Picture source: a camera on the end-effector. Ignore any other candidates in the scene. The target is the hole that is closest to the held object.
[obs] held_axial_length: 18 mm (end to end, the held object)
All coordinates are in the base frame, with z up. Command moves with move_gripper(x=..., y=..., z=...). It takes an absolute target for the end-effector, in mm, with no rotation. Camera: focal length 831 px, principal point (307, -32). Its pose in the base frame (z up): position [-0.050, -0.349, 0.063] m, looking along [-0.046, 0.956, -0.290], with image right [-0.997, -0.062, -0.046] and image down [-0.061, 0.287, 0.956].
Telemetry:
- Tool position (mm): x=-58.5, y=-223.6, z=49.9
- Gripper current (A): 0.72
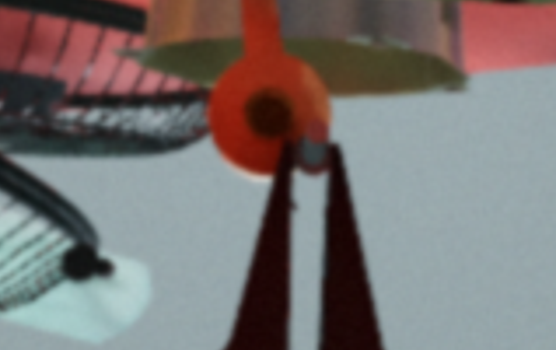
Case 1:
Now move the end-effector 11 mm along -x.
move_gripper(x=-69.5, y=-223.6, z=49.9)
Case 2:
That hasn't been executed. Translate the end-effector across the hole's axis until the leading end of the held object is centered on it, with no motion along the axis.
move_gripper(x=-51.5, y=-223.6, z=43.4)
